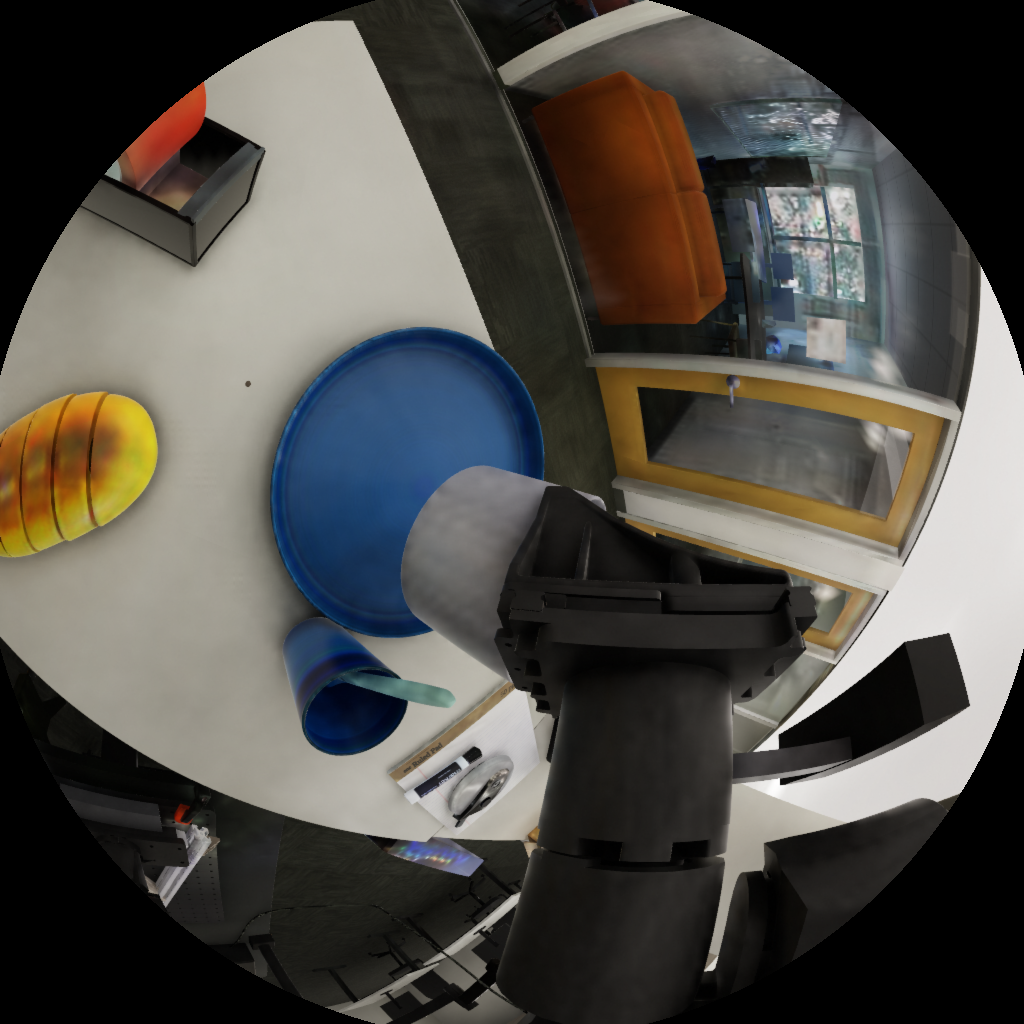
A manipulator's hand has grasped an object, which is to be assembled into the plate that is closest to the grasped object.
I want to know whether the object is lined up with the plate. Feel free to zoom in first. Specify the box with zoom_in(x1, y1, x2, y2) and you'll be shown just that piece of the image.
zoom_in(120, 210, 750, 840)
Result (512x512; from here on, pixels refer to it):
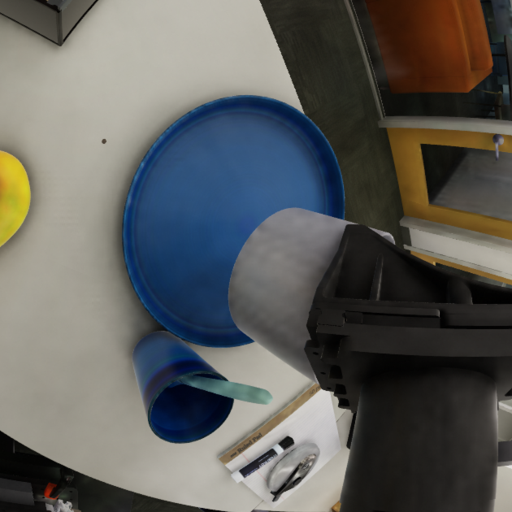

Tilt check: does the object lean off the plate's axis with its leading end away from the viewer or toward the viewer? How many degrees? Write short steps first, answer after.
If it were straight, the object would be seen about 42° from end-on
It's seen about 57° from end-on
Its back end leans 57 - 42 = 15° away from the viewer, so its leading end points toward the viewer
=> Toward, 15°
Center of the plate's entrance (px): (256, 229)
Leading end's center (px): (276, 272)
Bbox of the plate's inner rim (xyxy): [126, 98, 342, 345]
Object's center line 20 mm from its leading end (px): (294, 281)
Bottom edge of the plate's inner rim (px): (210, 346)
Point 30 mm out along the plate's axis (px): (276, 236)
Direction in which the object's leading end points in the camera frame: [-0.83, -0.32, 0.46]
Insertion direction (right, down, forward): [-0.70, -0.23, 0.67]
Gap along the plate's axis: 38.3 mm
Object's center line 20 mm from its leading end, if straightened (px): (291, 279)
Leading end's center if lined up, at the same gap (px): (282, 238)
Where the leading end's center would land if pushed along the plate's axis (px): (251, 259)
